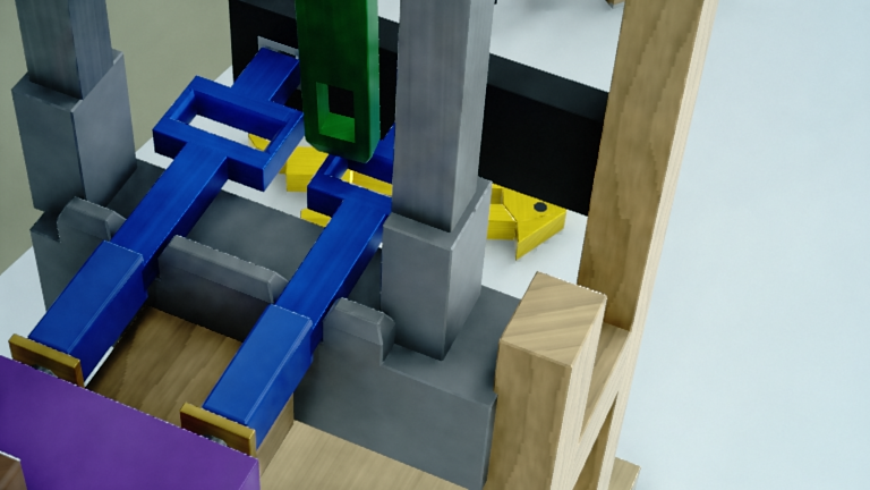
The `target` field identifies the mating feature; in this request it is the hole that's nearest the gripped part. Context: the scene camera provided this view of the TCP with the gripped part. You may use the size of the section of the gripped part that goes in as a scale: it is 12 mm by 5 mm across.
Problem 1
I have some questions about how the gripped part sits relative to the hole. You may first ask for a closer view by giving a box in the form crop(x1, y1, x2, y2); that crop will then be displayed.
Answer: crop(180, 0, 550, 370)
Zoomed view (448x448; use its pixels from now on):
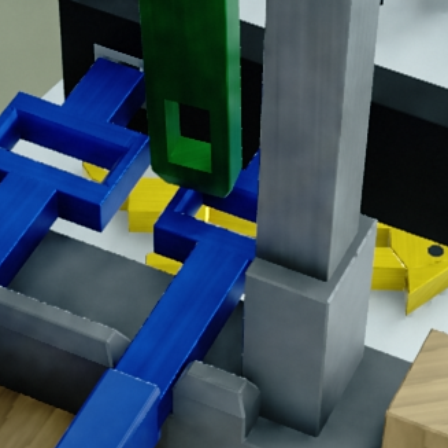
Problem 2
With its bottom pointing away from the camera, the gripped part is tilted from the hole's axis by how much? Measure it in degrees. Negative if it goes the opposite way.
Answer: 5
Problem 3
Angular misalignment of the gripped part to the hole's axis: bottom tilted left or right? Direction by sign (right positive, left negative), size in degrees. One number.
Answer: 2
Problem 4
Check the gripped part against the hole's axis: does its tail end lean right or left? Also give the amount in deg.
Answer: 2 degrees left
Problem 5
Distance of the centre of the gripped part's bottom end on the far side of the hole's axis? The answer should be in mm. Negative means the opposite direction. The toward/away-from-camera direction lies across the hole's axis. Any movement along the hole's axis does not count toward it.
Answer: 3
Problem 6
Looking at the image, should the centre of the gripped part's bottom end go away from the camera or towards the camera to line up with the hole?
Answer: towards
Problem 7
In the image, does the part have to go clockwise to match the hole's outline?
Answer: Yes.
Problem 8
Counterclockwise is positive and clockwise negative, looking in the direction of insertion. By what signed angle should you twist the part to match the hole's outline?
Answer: -6°
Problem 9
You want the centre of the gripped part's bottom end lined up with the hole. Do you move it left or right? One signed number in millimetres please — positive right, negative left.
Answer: 7
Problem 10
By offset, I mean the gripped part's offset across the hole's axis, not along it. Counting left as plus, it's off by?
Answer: 7 mm
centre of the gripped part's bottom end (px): (197, 186)
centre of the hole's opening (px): (246, 213)
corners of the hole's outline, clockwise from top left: (201, 177), (314, 217), (294, 250), (179, 209)
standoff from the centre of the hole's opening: 2 mm
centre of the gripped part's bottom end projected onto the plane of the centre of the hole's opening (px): (197, 194)
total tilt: 6 degrees
